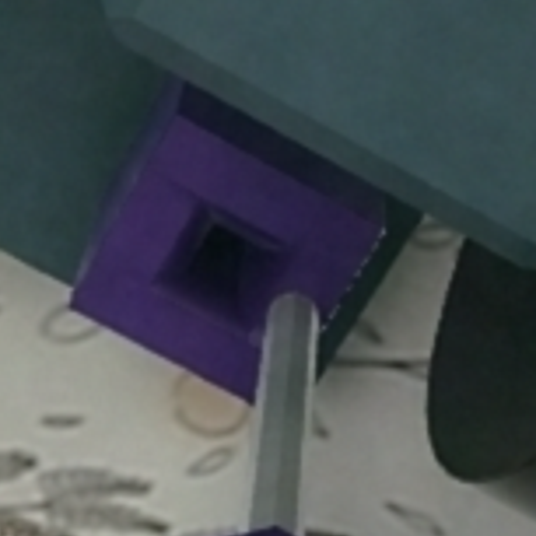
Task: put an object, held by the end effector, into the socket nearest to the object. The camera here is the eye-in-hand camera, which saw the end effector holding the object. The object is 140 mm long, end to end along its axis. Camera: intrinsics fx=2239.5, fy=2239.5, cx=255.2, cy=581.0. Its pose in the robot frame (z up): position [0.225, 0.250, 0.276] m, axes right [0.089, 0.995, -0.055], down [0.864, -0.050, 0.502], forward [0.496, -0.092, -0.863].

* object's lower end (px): [293, 310]
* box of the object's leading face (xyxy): [271, 289, 315, 332]
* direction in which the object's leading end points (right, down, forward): [0.04, -0.39, 0.92]
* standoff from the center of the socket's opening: 5 mm
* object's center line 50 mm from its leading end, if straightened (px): [271, 533]
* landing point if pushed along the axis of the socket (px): [295, 292]
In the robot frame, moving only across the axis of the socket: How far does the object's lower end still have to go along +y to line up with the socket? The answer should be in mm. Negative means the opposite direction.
-8
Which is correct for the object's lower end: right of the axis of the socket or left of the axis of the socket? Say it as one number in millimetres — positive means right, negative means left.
+8
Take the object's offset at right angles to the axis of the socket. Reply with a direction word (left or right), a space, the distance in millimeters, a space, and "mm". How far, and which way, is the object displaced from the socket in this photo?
right 8 mm
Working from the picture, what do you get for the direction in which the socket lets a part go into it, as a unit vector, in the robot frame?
[0.00, 0.00, -1.00]
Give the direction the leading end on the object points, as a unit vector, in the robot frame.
[0.12, -0.02, -0.99]
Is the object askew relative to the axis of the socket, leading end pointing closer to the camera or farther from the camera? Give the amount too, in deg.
farther, 7°
